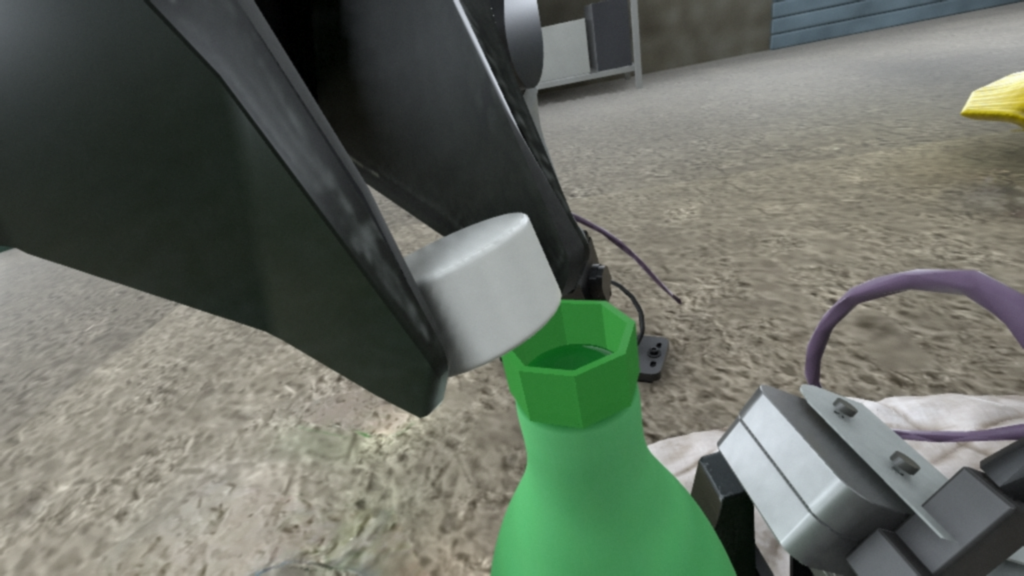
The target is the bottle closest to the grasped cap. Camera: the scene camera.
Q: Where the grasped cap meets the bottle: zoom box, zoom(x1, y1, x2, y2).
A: zoom(220, 36, 760, 576)
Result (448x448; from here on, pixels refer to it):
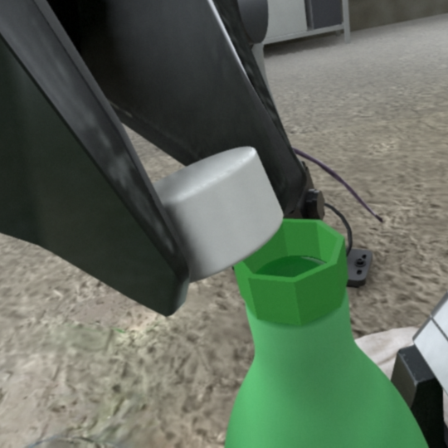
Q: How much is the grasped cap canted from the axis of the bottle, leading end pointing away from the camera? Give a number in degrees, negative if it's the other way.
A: -10
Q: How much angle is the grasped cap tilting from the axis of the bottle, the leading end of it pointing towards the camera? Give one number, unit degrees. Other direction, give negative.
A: 10
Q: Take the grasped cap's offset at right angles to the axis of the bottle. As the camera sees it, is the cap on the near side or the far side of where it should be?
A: the near side
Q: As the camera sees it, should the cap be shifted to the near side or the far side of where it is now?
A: the far side
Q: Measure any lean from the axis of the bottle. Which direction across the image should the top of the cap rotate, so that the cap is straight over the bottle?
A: Right
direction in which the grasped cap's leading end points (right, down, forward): [0.40, 0.87, 0.28]
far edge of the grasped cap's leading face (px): (219, 219)
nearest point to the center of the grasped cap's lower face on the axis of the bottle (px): (283, 223)
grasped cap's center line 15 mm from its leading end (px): (183, 178)
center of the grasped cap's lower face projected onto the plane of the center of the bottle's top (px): (222, 266)
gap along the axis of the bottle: 5.9 mm
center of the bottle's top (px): (287, 246)
